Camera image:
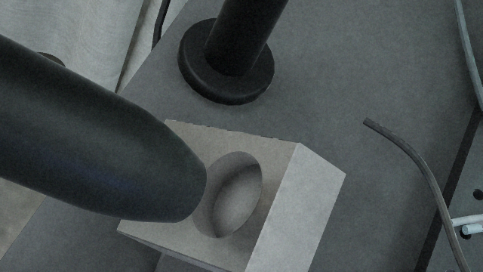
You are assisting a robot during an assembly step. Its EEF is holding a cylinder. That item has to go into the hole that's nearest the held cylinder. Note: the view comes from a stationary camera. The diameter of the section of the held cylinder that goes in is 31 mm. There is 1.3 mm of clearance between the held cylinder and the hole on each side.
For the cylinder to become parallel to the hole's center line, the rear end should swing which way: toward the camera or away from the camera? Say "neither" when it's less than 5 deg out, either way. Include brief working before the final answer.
Leading end at (185, 190)
50 mm back along its center line: (69, 138)
If it were straight, that would be at (76, 131)
The difference has a component of 3.4 px away from the camera
At about 1.62 px/mm, that's 3.4 / 1.62 = 2.1 mm
Its rear end leans asin(2.1 / 50) = 2° that way, so its leading end points toward the camera
So: neither
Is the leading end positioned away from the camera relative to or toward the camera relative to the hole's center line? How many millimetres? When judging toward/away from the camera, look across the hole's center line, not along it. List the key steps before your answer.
Leading end at (185, 190), hole at (225, 193)
Gap along the axis ≈ 13.3 mm
Pushed straight in, it lands at (210, 204)
Its miss has a component of 8.7 px away from the camera
Scale that way ≈ 1.81 px/mm
Offset = 8.7 / 1.81 = 4.8 mm
So: 4.8 mm away
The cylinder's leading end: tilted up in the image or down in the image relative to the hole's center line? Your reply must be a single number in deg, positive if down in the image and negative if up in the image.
-3
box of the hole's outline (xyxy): [191, 151, 262, 238]
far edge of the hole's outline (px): (199, 179)
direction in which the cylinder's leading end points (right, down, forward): [0.70, 0.37, 0.61]
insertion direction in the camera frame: [0.64, 0.41, 0.64]
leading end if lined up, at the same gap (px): (200, 179)
